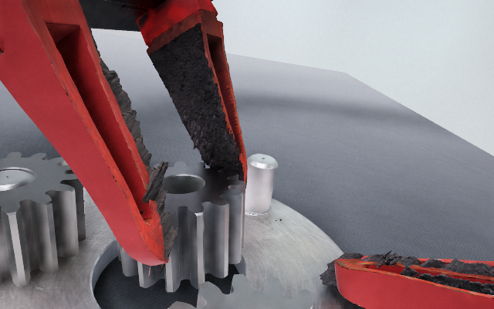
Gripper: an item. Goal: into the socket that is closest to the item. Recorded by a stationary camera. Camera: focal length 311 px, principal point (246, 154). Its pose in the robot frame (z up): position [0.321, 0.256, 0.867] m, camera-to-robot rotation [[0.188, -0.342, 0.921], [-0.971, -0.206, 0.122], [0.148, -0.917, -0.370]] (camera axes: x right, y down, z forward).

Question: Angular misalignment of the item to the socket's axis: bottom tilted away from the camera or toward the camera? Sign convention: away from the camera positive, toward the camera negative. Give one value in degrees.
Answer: -4
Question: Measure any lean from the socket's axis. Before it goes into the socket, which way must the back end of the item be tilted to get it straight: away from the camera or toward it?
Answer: The back end must be tilted 4° toward the camera.
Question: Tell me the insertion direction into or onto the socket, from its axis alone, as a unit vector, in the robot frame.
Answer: [0.00, 0.00, -1.00]
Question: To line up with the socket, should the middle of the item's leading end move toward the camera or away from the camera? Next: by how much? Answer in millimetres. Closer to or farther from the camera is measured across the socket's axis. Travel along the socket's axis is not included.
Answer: toward, 4.4 mm
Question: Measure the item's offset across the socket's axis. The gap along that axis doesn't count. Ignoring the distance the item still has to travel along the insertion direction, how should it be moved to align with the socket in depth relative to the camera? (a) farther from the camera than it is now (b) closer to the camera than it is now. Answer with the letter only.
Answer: b
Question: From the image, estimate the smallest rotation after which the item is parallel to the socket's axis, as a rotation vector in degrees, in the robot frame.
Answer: [7, -2, 0]
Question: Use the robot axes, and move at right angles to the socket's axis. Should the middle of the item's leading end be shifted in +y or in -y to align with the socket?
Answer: +y
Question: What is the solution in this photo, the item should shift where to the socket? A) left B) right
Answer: A
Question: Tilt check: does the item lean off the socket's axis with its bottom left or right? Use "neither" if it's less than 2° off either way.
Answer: right
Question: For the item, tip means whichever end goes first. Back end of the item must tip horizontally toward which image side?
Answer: Right
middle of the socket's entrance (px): (173, 266)
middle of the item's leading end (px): (183, 248)
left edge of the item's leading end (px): (120, 252)
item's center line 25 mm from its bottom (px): (181, 184)
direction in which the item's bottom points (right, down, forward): [-0.03, 0.95, 0.32]
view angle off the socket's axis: 48°
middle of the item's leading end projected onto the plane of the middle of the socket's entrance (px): (182, 257)
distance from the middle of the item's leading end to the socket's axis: 5.2 mm
